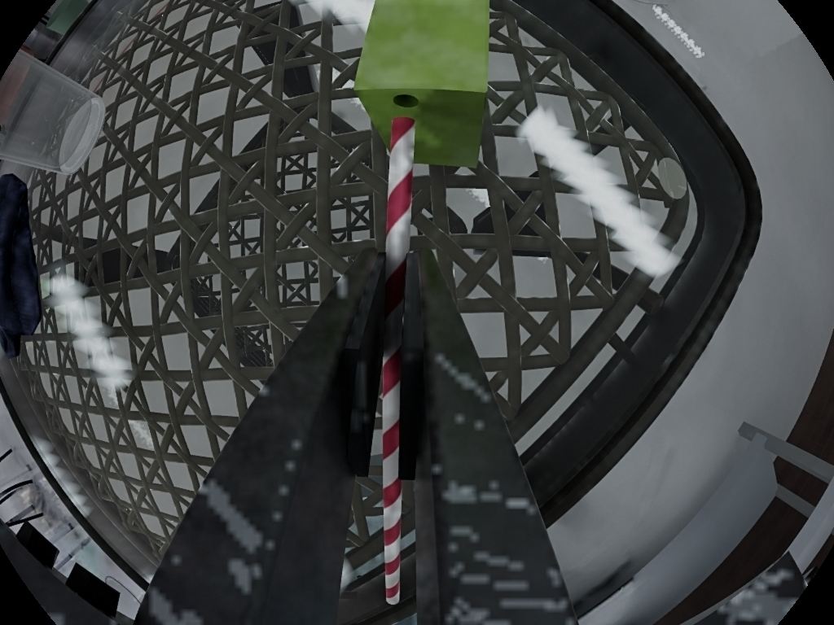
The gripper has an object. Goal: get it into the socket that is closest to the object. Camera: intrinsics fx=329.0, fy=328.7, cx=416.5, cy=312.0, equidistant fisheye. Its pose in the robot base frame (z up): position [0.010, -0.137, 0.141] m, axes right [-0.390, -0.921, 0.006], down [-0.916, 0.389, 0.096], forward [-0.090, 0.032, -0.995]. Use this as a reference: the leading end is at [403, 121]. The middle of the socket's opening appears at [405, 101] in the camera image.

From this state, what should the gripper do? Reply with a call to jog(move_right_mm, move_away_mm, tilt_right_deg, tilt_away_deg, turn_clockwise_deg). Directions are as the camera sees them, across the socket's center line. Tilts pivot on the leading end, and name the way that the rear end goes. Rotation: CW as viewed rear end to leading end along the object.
jog(-0.1, -0.4, -4, -5, 0)

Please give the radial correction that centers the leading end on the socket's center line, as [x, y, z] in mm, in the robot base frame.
[0.0, 0.1, 0.5]

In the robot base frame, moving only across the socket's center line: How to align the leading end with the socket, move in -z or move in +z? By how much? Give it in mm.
0.5 mm +z

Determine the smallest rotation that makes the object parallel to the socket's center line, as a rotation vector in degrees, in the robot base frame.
[3, 5, -4]
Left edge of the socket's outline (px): [392, 99]
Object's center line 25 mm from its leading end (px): [399, 204]
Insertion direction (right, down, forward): [0.10, -0.99, -0.09]
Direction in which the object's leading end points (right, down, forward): [0.04, -0.98, -0.19]
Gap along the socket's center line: 6.7 mm
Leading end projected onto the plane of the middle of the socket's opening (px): [406, 101]
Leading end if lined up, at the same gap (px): [403, 120]
